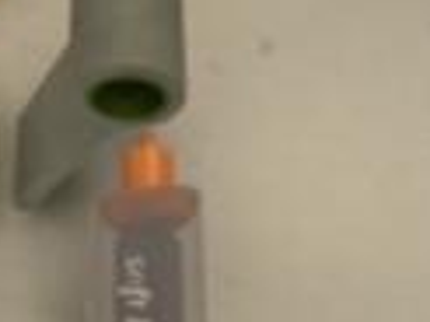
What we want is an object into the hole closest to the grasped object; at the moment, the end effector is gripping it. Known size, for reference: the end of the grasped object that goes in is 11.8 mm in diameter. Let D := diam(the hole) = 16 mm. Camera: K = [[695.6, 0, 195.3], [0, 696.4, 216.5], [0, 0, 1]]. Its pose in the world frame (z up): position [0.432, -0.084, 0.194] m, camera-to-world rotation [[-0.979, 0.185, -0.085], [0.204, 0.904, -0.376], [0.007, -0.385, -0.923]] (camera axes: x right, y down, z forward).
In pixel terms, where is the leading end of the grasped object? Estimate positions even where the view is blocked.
[146, 130]
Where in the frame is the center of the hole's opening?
[128, 99]
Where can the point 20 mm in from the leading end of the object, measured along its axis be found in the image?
[148, 212]
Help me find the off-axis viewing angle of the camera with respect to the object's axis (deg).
62
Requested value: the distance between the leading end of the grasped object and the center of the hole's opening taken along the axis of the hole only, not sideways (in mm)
4.6
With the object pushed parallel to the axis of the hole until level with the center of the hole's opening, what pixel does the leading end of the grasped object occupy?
[146, 112]
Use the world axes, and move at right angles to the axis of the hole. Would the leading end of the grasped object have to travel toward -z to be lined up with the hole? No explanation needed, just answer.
no
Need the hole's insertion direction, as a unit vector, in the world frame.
[-0.16, -0.99, 0.00]
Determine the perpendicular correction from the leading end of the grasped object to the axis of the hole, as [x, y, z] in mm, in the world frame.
[3.7, -0.6, 6.0]
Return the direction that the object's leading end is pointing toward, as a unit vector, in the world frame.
[-0.17, -0.99, 0.04]
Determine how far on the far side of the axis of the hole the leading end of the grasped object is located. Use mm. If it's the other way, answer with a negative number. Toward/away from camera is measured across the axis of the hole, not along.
5.8
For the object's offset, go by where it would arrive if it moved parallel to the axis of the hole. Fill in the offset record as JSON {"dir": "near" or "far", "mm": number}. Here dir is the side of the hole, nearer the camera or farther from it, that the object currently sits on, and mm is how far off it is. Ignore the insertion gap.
{"dir": "far", "mm": 5.8}
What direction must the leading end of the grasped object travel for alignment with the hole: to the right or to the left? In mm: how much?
4.1 mm left
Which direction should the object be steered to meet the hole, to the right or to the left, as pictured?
It should be steered to the left.
